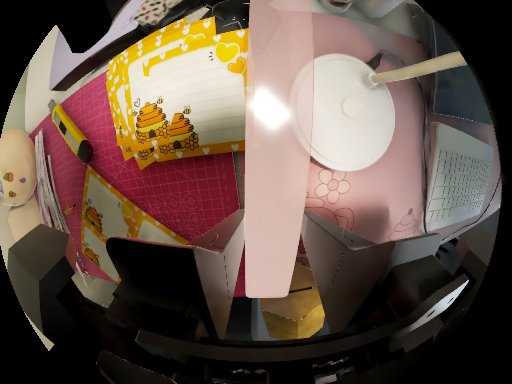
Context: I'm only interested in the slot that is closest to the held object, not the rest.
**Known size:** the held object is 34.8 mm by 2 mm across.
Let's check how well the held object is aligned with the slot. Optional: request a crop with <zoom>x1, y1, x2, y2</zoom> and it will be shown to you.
<zoom>140, 130, 370, 360</zoom>
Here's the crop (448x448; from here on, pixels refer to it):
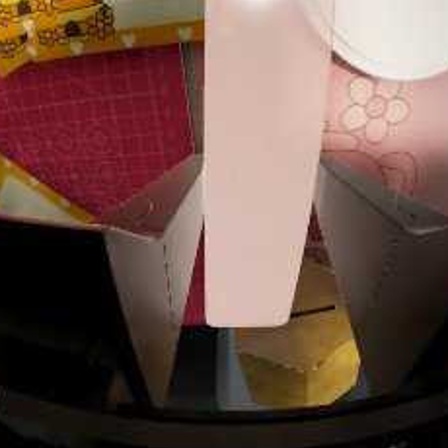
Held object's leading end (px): (246, 325)
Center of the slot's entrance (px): (296, 314)
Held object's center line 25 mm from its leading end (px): (250, 287)
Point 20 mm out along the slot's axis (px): (294, 285)
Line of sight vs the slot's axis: 38.2 degrees
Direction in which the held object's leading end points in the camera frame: [-0.02, 0.94, 0.35]
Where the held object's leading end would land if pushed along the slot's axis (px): (247, 329)
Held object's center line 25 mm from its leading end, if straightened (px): (238, 287)

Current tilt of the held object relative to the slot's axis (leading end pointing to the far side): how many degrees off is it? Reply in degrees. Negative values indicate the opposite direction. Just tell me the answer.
1.4

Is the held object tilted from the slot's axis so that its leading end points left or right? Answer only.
Left

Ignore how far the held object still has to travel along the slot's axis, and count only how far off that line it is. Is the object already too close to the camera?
Yes
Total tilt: 11.3 degrees
